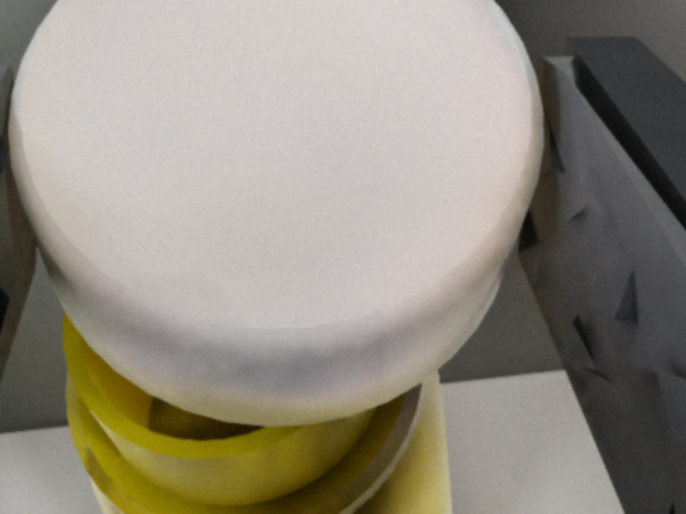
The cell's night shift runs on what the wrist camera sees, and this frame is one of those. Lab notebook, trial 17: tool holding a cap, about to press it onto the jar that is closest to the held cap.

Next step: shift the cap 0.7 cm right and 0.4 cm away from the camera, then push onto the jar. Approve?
No. That move goes the wrong way. Tilt the cap's top 7° left and 9° away from the camera, pivoting on its lower end. Shift the cap 0.7 cm left and 0.4 cm away from the camera. Then guide it straight on.

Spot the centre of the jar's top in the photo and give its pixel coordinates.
[216, 302]

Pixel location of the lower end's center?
[276, 201]

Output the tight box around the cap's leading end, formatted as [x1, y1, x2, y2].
[42, 17, 508, 431]

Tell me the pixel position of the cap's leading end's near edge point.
[355, 421]

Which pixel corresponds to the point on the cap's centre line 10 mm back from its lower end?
[276, 124]

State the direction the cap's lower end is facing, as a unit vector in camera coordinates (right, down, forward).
[0.00, 0.53, 0.85]

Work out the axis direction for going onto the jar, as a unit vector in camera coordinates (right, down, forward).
[0.16, 0.61, 0.78]

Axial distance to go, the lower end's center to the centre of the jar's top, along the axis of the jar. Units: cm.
1.6 cm

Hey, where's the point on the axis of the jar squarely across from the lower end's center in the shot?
[170, 192]

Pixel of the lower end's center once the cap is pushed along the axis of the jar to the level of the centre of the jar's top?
[307, 313]

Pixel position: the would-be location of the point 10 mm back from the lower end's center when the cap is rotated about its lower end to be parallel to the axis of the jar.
[250, 111]

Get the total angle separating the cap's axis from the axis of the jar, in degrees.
11
